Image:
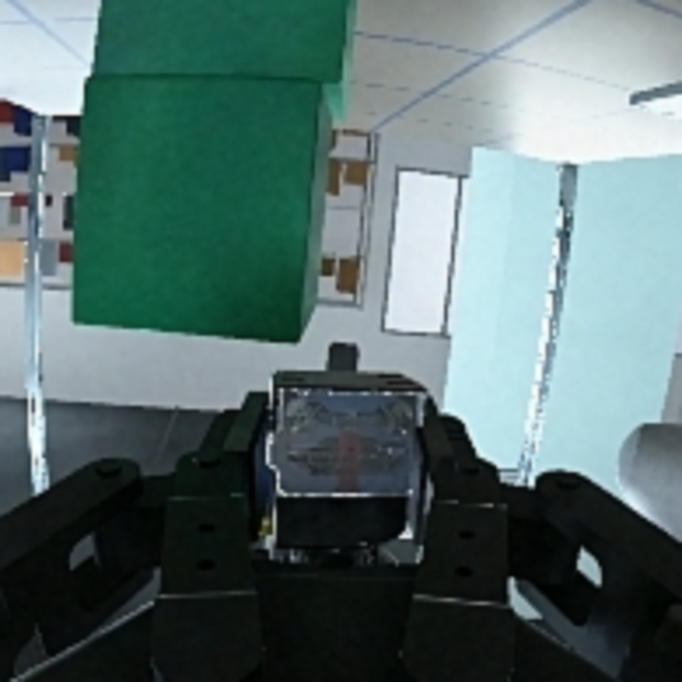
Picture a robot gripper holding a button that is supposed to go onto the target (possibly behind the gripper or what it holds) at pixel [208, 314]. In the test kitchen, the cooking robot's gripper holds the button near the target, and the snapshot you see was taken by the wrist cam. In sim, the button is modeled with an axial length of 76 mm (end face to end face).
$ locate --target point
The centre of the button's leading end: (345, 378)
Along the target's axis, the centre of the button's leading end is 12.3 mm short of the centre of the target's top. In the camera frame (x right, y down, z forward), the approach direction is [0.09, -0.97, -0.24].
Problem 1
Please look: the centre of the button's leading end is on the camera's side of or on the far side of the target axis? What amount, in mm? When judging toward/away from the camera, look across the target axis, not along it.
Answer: Hard to tell from this view: somewhere between 10 mm to the camera's side and 7 mm to the far side. I'd look again from closer, or from another side.
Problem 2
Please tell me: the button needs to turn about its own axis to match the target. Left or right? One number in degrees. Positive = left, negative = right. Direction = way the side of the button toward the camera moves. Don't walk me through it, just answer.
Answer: +8.4
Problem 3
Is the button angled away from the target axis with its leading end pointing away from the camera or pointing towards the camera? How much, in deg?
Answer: Away, 7.0 degrees
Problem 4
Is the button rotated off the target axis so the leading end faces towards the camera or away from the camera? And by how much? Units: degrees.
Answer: Away, 7.0 degrees
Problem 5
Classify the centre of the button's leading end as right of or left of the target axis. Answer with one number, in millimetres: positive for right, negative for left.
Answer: +33
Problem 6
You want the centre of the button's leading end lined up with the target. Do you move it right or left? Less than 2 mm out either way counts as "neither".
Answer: Left
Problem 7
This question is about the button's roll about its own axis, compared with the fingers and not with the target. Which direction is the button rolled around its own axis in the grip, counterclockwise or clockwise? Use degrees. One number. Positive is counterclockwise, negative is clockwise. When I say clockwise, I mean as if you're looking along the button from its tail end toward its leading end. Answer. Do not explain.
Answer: -7.2
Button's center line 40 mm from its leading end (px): (338, 538)
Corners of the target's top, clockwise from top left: (68, 324), (146, 294), (317, 308), (299, 345)
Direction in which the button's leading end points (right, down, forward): [0.04, -0.99, -0.12]
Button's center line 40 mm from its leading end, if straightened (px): (330, 529)
